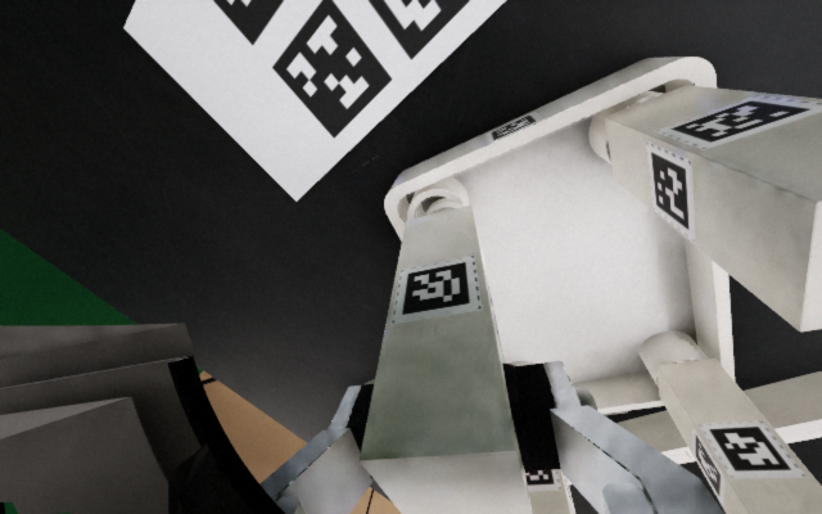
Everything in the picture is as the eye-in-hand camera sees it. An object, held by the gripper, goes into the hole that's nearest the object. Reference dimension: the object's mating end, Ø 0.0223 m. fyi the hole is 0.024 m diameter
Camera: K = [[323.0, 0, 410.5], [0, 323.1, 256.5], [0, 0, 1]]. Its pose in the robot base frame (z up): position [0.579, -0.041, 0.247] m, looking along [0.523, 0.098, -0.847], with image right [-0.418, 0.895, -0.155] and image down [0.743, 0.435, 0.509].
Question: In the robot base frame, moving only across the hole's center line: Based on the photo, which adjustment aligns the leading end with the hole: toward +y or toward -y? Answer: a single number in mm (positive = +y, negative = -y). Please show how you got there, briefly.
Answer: Move to the right ≈ -4.3 mm, along [-0.31, 0.95, 0.00]
Move further from the camera ≈ 2.9 mm, along [0.95, 0.31, 0.00]
y: -4.3 × 0.95 + 2.9 × 0.31 = -3.2 mm
Answer: -3.2
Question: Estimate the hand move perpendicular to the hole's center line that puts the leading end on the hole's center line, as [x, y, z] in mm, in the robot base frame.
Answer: [4.1, -3.2, 0.0]
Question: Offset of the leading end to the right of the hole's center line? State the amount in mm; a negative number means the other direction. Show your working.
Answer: Leading end at (445, 215), hole at (437, 217)
Gap along the axis ≈ 1.4 mm
Pushed straight in, it lands at (446, 214)
Its miss has a component of 8.1 px to the right
Scale that way ≈ 1.88 px/mm
Offset = 8.1 / 1.88 = 4.3 mm
Answer: 4.3
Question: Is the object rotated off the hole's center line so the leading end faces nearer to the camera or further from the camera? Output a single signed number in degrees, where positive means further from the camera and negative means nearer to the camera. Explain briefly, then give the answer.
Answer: Leading end at (445, 215)
50 mm back along its center line: (447, 272)
If it were straight, that would be at (437, 265)
The difference has a component of 5.3 px further from the camera
At about 2.11 px/mm, that's 5.3 / 2.11 = 2.5 mm
Its tail end leans asin(2.5 / 50) = 3° that way, so its leading end points nearer to the camera
Answer: -3
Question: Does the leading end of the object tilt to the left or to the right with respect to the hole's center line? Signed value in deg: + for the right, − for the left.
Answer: -5
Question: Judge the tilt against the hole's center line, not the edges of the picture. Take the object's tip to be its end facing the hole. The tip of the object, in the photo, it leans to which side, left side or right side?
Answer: left
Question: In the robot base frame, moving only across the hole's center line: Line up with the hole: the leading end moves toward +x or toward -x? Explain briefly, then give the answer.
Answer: Move to the right ≈ -4.3 mm, along [-0.31, 0.95, 0.00]
Move further from the camera ≈ 2.9 mm, along [0.95, 0.31, 0.00]
x: -4.3 × -0.31 + 2.9 × 0.95 = 4.1 mm
Answer: +x
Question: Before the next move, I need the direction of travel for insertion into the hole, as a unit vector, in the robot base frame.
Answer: [0.00, 0.00, -1.00]
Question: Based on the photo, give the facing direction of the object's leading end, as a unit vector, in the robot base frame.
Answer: [-0.02, -0.09, -1.00]
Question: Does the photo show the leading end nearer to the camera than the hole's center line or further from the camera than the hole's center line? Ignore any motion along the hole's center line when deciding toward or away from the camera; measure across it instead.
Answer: nearer
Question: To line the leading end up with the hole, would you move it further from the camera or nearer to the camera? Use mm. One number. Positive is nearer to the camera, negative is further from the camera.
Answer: -2.9
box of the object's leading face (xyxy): [426, 197, 465, 231]
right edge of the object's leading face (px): (464, 217)
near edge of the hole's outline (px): (441, 196)
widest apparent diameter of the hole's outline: 45 px
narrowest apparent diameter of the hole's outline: 42 px
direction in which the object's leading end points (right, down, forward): [0.08, -0.56, 0.82]
